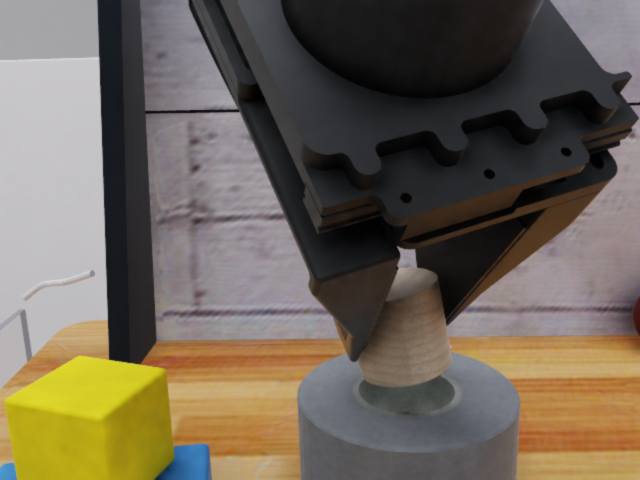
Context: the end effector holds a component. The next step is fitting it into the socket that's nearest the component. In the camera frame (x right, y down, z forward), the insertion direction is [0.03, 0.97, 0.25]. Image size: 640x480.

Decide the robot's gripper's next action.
Tilt the component's rear end 10° to the right, pivoting on its bottom. Then guide it straight in.

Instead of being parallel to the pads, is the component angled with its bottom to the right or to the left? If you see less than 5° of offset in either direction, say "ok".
ok
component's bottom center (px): (405, 364)
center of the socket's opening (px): (406, 389)
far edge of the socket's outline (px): (406, 368)
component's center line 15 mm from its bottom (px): (397, 323)
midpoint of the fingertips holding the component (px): (387, 330)
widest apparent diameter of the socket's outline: 96 px
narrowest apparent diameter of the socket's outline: 45 px
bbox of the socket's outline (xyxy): [358, 368, 454, 413]
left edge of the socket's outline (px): (358, 388)
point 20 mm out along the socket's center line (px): (406, 334)
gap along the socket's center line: 9.2 mm
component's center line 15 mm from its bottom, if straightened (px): (406, 322)
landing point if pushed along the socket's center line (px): (405, 390)
